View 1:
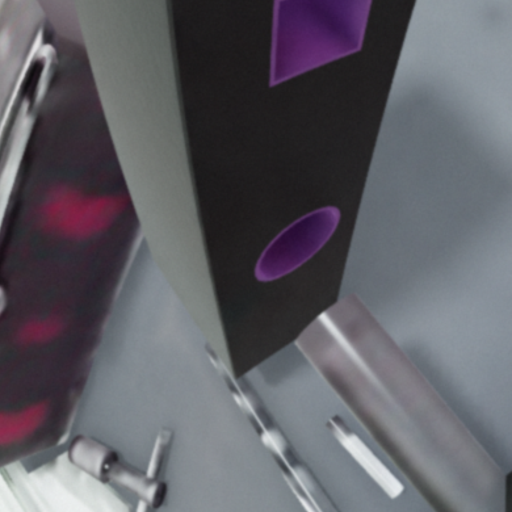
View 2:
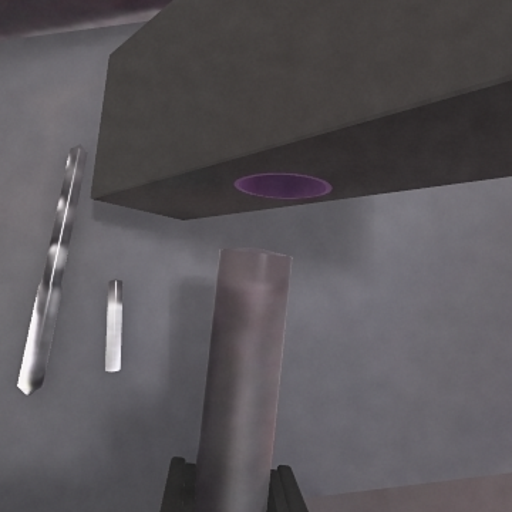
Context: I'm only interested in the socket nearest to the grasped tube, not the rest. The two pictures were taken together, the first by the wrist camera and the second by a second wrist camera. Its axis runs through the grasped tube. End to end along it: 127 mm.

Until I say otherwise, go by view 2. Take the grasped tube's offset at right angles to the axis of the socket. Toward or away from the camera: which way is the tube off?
Toward the camera
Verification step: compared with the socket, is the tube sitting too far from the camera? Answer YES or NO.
NO
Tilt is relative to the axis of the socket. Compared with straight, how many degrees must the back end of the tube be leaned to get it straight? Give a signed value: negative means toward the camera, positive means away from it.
-6°
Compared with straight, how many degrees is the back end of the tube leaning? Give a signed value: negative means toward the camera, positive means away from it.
+6°
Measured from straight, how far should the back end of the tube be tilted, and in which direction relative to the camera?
6°, toward the camera
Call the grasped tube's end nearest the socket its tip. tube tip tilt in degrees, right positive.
3
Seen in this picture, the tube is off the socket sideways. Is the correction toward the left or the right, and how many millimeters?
Toward the right, 6.5 mm
